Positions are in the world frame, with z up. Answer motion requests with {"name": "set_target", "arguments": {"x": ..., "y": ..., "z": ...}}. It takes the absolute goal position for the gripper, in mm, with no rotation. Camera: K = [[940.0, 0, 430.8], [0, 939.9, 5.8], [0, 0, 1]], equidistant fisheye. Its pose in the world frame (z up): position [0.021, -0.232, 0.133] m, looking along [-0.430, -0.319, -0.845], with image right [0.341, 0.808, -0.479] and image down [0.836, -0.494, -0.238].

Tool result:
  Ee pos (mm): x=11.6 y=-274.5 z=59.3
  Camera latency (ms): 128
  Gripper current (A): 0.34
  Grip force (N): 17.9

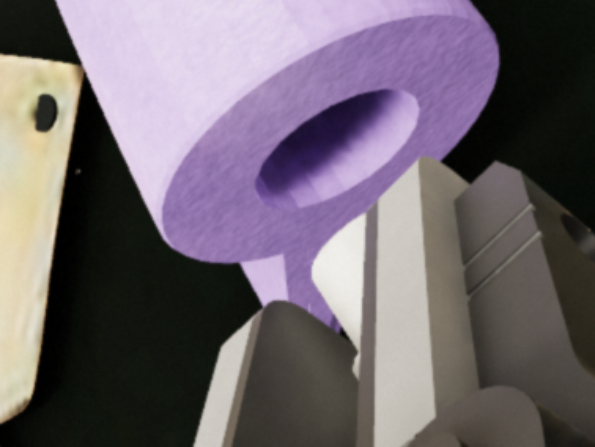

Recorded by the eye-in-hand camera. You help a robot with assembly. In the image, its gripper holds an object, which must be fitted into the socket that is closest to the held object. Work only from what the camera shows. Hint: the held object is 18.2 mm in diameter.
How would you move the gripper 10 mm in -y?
{"name": "set_target", "arguments": {"x": 11.6, "y": -284.5, "z": 59.3}}
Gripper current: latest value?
0.34 A
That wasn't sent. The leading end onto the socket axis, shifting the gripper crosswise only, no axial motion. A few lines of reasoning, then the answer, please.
Now at x=11.6 y=-274.5 z=59.3
Move by x=-0.4 y=1.6 z=-0.6
x: 11.6 - 0.4 = 11.2
y: -274.5 + 1.6 = -272.9
z: 59.3 - 0.6 = 58.7
So: {"name": "set_target", "arguments": {"x": 11.2, "y": -272.9, "z": 58.7}}
